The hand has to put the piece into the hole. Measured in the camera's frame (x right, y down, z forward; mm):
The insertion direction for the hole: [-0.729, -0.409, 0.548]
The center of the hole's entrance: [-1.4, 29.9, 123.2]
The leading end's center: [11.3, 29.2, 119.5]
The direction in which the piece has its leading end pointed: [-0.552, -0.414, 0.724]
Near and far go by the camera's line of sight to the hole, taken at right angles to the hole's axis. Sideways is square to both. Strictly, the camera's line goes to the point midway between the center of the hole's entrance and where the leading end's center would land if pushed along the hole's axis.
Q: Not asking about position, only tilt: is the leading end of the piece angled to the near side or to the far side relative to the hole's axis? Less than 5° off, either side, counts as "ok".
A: far side

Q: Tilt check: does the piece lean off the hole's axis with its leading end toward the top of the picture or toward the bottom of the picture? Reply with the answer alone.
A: up

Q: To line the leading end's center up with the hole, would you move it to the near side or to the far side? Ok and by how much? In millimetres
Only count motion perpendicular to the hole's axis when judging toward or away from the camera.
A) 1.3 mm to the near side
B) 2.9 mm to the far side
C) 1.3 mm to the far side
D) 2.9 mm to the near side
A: A

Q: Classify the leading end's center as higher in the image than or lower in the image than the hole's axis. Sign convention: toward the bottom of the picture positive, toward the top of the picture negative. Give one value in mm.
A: -7.3
